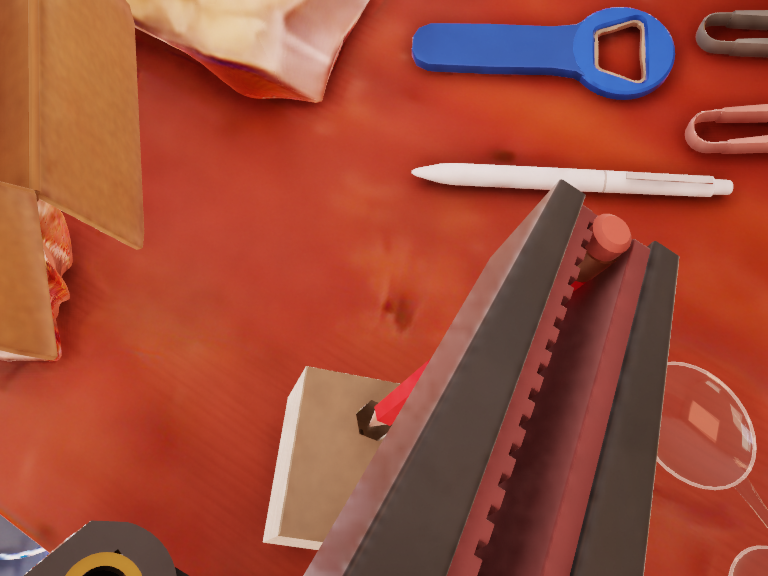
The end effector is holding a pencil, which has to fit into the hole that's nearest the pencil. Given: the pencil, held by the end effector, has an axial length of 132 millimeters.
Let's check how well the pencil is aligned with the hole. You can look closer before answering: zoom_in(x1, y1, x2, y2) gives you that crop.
zoom_in(310, 380, 410, 480)
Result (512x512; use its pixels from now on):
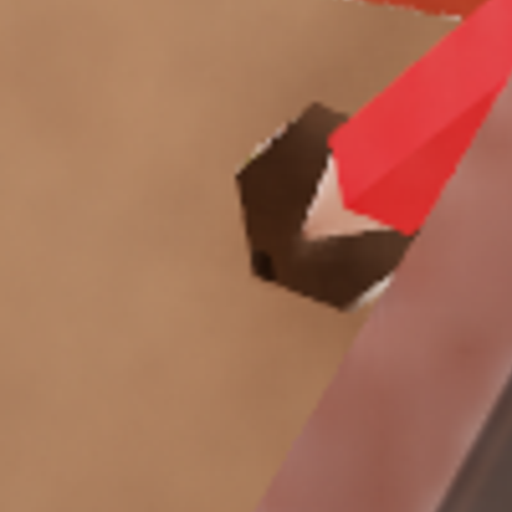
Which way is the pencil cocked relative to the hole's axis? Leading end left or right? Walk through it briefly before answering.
Leading end at (305, 234)
30 mm back along its center line: (461, 110)
If it were straight, that would be at (437, 128)
The difference has a component of 24.7 px right
At about 18.2 px/mm, that's 24.7 / 18.2 = 1.4 mm
Its back end leans asin(1.4 / 30) = 3° that way, so its leading end points left
So: left
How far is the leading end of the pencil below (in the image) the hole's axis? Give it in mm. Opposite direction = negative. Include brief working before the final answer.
Leading end at (305, 234), hole at (332, 207)
Gap along the axis ≈ 4.6 mm
Pushed straight in, it lands at (288, 249)
Its miss has a component of 43.7 px toward the bottom of the picture
Scale that way ≈ 16.21 px/mm
Offset = 43.7 / 16.21 = 2.7 mm
So: 2.7
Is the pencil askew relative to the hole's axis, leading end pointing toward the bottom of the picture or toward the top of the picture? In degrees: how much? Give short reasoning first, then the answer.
Leading end at (305, 234)
30 mm back along its center line: (461, 110)
If it were straight, that would be at (437, 128)
The difference has a component of 19.0 px toward the top of the picture
At about 18.63 px/mm, that's 19.0 / 18.63 = 1.0 mm
Its back end leans asin(1.0 / 30) = 2° that way, so its leading end points toward the bottom of the picture
So: down, 2 degrees
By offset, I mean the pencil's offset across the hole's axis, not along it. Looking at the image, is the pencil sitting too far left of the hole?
Yes
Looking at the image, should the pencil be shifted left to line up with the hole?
No
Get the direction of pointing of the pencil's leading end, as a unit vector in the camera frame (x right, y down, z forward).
[-0.29, 0.39, 0.87]
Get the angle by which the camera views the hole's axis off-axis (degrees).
18 degrees
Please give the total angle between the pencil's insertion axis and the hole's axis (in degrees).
3 degrees
